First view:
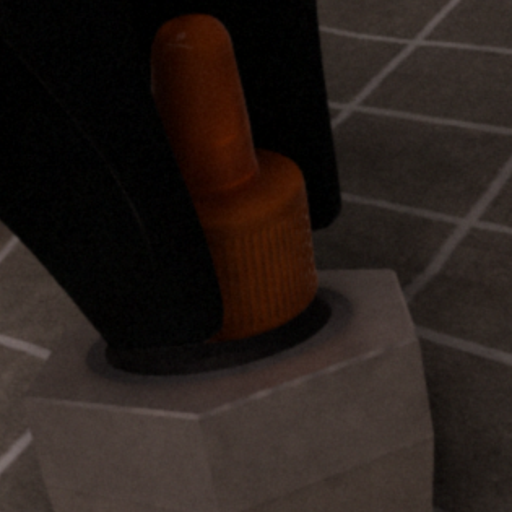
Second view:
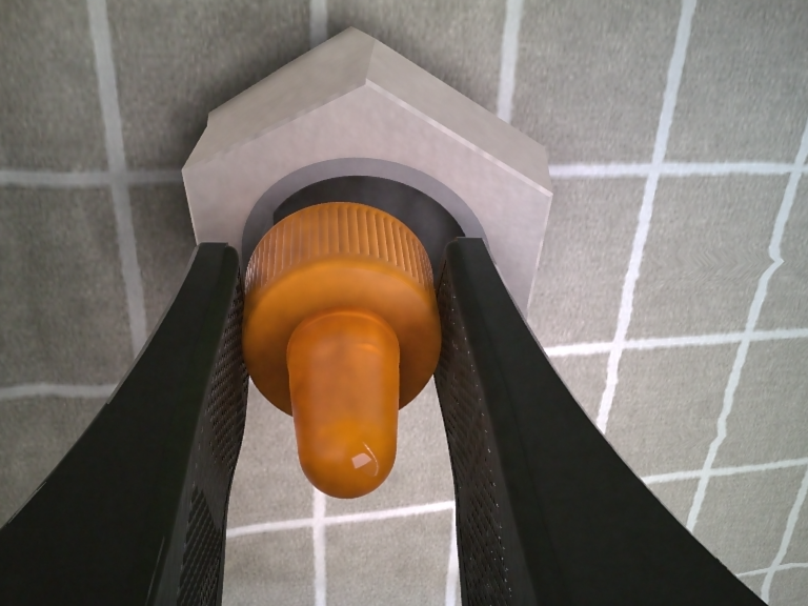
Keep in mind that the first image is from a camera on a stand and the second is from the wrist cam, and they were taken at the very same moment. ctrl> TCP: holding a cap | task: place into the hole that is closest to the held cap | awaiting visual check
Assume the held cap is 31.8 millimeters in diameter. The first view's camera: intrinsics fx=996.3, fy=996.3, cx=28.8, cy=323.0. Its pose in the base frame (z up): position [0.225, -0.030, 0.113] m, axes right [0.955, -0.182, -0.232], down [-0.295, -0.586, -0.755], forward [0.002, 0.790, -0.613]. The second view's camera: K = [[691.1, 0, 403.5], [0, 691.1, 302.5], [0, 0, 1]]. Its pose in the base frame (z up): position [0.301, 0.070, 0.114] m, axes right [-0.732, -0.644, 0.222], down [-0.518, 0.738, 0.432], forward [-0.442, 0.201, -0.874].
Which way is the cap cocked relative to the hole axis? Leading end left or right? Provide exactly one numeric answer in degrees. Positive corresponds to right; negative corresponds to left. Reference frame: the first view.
-4.2

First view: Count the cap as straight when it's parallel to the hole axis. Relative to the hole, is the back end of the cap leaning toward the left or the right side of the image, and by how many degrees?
Toward the right side, 4.2 degrees

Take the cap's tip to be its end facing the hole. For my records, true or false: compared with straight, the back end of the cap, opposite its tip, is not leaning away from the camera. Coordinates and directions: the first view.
True

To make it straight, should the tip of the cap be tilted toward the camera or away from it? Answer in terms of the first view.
The tip should be tilted 14.8° toward the camera.

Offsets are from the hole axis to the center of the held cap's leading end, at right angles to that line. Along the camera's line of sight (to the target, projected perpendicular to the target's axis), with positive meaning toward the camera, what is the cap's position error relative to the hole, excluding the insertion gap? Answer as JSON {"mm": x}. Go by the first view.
{"mm": -3.1}

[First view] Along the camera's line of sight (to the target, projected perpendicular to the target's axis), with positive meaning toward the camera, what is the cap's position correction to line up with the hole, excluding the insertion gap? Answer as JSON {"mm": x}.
{"mm": 3.1}
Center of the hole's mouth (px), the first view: (215, 329)
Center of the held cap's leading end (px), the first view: (219, 290)
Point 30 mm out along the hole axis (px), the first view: (176, 154)
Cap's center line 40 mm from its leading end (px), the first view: (191, 58)
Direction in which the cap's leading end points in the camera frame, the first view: [0.20, 0.83, 0.51]
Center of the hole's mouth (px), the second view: (366, 268)
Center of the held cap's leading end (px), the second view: (340, 288)
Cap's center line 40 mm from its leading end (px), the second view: (349, 443)
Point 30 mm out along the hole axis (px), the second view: (344, 397)
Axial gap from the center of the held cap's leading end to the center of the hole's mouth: 5.6 mm
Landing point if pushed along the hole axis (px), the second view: (344, 267)
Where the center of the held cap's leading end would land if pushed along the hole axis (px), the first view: (226, 321)
